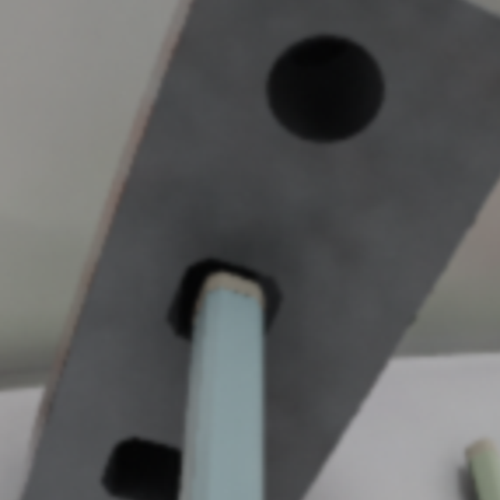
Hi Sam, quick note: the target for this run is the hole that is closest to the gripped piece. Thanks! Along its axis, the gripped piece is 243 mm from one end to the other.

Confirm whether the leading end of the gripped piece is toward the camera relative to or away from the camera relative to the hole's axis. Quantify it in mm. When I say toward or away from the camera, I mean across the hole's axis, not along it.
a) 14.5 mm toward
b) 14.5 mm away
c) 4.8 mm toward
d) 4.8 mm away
c

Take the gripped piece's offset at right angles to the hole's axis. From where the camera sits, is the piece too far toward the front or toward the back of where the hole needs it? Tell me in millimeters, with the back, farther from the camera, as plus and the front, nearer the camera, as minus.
-4.8 mm

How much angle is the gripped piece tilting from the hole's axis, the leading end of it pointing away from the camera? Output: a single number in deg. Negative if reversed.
3

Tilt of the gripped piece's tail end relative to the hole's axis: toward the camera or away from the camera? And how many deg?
Toward, 3 deg

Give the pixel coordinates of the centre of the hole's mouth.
[224, 307]

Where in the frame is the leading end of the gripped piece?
[229, 296]

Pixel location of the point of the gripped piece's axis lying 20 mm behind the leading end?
[224, 399]

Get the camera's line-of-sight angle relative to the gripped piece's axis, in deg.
31 deg

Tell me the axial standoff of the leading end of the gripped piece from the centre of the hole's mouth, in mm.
4.8 mm

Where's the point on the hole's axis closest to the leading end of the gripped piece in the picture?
[223, 330]

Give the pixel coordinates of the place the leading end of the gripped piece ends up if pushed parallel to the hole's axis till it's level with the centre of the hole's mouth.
[229, 275]
